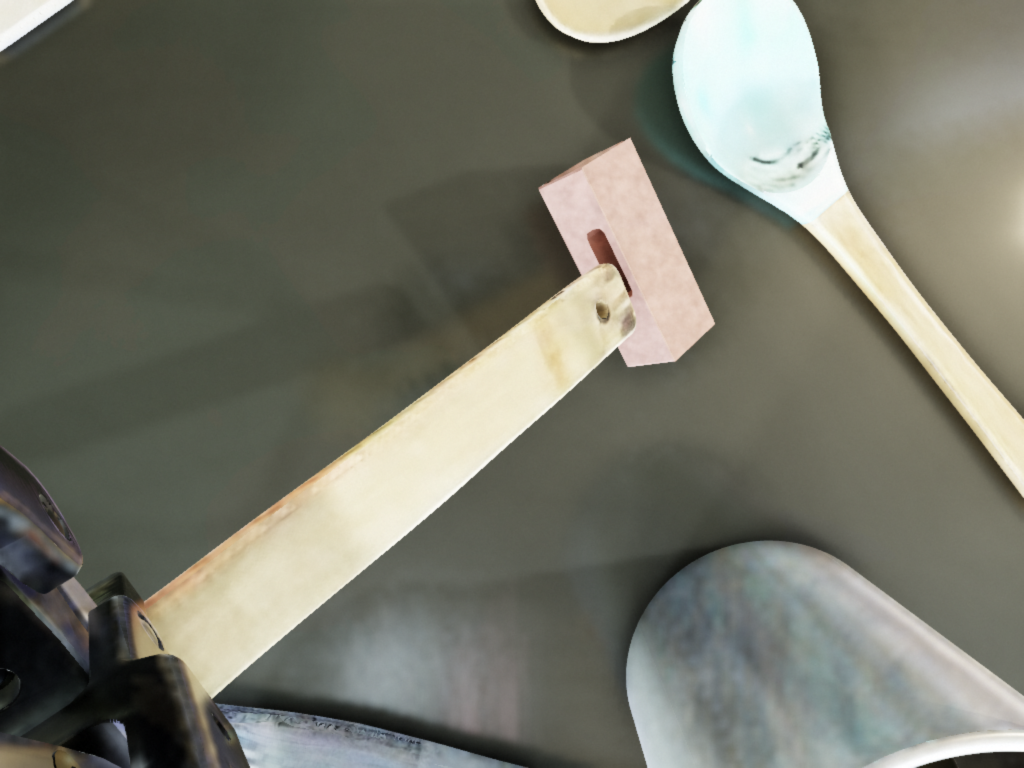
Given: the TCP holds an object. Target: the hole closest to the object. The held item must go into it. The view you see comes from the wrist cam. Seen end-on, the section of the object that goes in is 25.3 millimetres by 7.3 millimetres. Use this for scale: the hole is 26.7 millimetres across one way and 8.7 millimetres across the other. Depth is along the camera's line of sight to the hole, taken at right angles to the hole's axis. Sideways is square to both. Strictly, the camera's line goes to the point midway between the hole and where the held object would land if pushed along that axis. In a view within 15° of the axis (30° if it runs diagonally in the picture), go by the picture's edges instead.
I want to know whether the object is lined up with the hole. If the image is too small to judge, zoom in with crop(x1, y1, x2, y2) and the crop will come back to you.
crop(300, 60, 700, 460)
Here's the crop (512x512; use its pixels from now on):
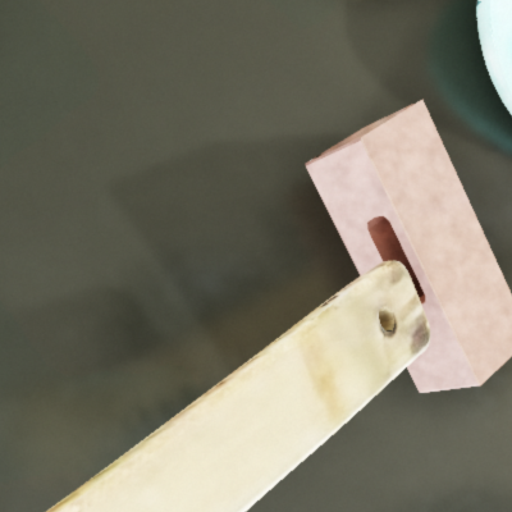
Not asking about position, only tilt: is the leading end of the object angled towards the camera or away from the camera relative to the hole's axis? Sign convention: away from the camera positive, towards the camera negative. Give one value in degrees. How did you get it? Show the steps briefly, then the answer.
If it were straight, the object would be seen about 47° from end-on
It's seen about 37° from end-on
Its back end leans 47 - 37 = 10° towards the camera, so its leading end points away from the camera
Answer: 10
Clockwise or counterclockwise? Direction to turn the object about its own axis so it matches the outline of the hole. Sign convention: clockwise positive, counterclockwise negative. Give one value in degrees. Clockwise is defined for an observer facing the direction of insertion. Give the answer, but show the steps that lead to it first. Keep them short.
Across its leading end, its midline runs from (397, 263) to (425, 335)
Matched to the hole, that would run from (396, 263) to (427, 334)
So it's rolled about 3° clockwise
Answer: -3
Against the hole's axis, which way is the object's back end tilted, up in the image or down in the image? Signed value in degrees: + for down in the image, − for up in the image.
0
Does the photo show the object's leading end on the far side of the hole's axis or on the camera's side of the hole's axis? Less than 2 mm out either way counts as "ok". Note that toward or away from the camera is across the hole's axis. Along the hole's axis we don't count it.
Camera's side
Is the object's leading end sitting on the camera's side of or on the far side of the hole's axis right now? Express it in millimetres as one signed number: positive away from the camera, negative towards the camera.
-6.0
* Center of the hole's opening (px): (396, 262)
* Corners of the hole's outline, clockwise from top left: (363, 221), (385, 213), (429, 303), (406, 309)
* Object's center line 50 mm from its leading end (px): (303, 386)
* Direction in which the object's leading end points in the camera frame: [0.58, -0.47, 0.67]
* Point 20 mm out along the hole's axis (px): (349, 297)
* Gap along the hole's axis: 9.2 mm
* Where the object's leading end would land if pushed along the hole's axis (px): (432, 283)
